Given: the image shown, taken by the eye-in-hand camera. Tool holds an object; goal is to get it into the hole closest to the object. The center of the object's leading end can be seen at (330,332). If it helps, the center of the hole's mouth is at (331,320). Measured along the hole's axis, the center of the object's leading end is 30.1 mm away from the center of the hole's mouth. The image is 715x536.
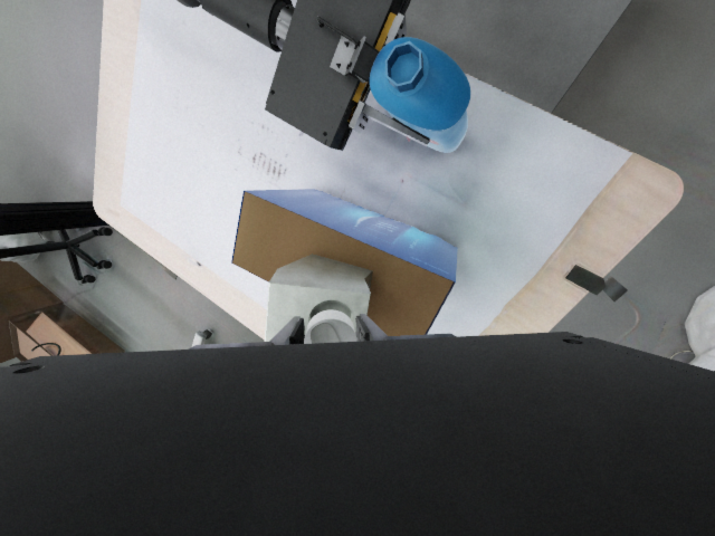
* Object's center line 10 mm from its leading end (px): (330,339)
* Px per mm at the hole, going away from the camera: 1.2
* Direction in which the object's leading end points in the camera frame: [-0.10, -0.23, 0.97]
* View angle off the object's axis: 27°
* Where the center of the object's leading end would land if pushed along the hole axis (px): (329,312)
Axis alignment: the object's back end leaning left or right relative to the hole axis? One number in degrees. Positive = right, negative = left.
-1
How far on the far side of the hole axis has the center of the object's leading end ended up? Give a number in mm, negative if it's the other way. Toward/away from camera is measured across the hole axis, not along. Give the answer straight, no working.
-7.2
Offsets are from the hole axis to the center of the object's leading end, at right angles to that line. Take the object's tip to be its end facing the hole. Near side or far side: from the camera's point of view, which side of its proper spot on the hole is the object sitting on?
Near side
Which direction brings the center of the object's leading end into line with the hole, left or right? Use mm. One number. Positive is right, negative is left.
0.6
